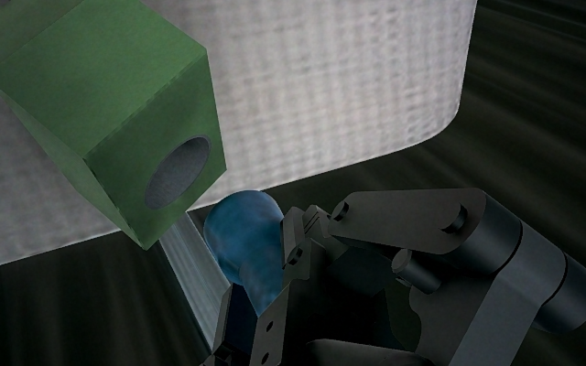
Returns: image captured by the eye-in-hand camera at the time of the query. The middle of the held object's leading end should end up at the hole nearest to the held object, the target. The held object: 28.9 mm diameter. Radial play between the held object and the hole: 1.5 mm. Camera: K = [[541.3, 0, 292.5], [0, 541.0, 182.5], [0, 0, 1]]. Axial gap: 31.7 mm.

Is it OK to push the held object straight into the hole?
Not yet. Tilt the held object's tail end 14 degrees toward the top of the picture and 36 degrees to the far side, pivoting on its leading end. Then push it straight in.
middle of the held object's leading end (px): (242, 223)
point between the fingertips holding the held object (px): (282, 273)
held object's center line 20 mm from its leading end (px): (260, 257)
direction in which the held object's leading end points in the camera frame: [-0.38, -0.52, 0.76]
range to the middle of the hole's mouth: 20.9 cm
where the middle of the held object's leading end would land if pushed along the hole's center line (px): (179, 172)
